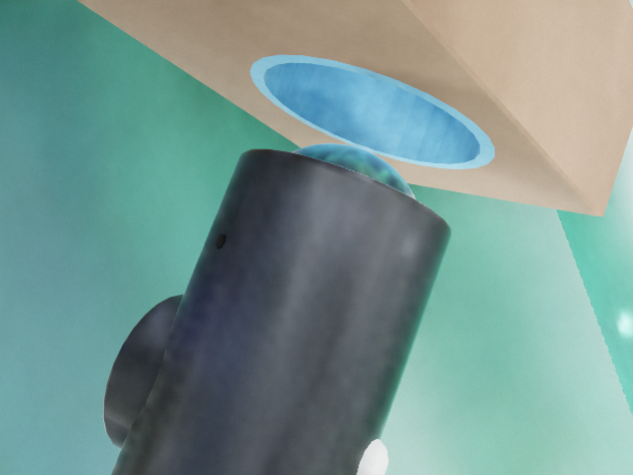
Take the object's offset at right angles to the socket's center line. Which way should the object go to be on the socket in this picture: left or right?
left
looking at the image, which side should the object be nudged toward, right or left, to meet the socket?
left
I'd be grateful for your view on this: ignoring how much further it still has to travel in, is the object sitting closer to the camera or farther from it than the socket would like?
closer
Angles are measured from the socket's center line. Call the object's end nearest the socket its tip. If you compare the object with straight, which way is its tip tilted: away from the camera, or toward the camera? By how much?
Away from the camera, 2 degrees
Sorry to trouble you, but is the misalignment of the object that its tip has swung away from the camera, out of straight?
Yes
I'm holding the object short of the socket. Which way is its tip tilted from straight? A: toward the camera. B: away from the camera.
B
